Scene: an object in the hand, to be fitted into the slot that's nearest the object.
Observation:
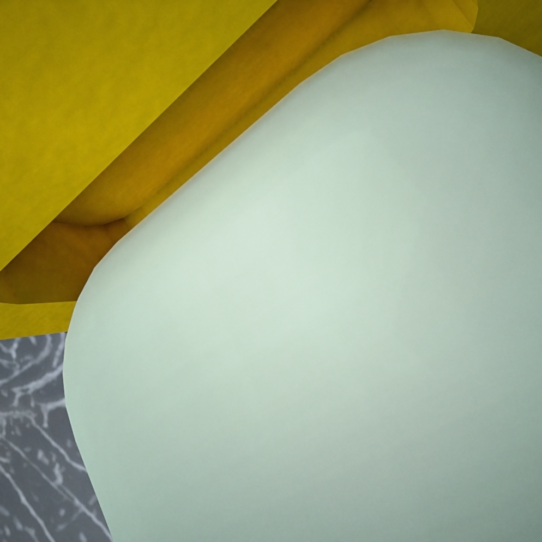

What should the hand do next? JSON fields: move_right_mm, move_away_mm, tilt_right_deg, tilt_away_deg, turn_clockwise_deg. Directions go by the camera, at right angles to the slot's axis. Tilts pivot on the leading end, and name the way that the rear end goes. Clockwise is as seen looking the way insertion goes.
{"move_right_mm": -1.8, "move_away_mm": -4.3, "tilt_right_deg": 1, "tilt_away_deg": 1, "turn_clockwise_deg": 0}

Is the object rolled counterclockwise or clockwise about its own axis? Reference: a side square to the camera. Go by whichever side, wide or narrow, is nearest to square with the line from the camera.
counterclockwise

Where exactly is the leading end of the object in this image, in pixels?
(252, 183)

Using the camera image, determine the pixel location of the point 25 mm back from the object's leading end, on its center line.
(324, 314)

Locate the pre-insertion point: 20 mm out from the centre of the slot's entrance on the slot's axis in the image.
(290, 274)

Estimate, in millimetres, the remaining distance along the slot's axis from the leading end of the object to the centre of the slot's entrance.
2.3 mm

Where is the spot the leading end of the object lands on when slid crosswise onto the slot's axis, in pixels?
(237, 179)

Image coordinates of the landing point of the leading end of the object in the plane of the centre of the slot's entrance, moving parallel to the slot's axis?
(246, 172)

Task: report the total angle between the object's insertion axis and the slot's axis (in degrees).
1
